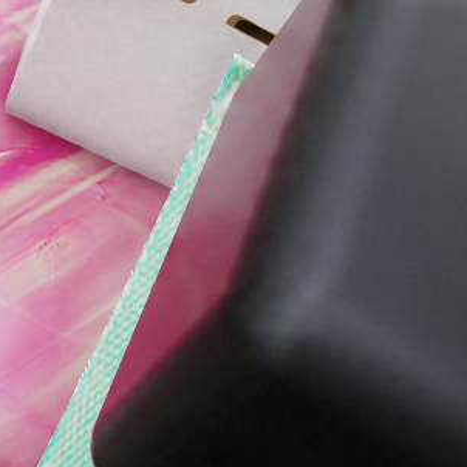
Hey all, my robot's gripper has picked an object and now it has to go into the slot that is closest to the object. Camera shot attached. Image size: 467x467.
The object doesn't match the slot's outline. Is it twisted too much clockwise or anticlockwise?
anticlockwise
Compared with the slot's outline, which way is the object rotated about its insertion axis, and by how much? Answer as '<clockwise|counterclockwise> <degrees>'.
counterclockwise 3
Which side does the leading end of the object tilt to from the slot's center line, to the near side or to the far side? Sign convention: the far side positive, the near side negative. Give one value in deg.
-7
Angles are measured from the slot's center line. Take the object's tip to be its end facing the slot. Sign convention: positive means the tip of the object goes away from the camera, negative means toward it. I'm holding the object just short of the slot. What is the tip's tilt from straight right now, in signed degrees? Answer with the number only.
-7
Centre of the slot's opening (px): (272, 41)
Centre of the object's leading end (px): (265, 74)
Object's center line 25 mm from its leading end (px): (214, 176)
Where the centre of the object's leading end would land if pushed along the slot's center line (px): (272, 41)
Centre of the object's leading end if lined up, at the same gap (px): (265, 74)
